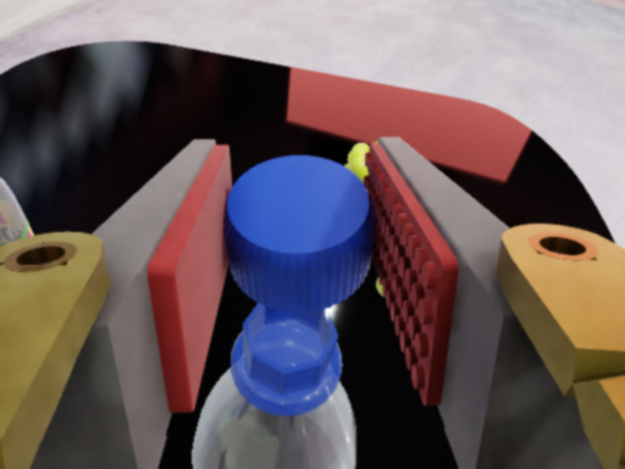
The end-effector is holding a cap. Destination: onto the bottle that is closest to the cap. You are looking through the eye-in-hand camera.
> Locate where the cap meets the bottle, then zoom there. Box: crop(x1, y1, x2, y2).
crop(120, 140, 430, 450)
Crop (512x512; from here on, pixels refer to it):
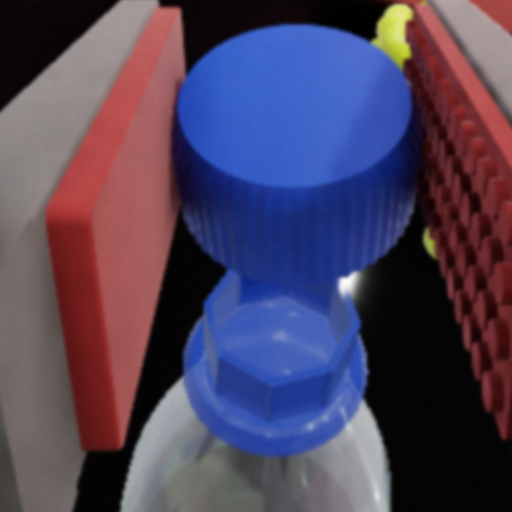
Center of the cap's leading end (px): (297,187)
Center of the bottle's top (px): (282,313)
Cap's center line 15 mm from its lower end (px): (295,104)
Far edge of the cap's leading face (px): (308,106)
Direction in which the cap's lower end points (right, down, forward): [0.00, 0.68, 0.74]
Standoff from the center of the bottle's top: 31 mm
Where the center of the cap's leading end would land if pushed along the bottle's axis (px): (281,314)
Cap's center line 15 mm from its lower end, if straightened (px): (308,105)
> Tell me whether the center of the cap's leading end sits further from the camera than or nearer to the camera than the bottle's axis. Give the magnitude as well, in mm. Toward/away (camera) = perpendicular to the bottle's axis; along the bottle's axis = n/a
0 mm
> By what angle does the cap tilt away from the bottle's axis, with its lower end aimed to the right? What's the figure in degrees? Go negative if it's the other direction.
6
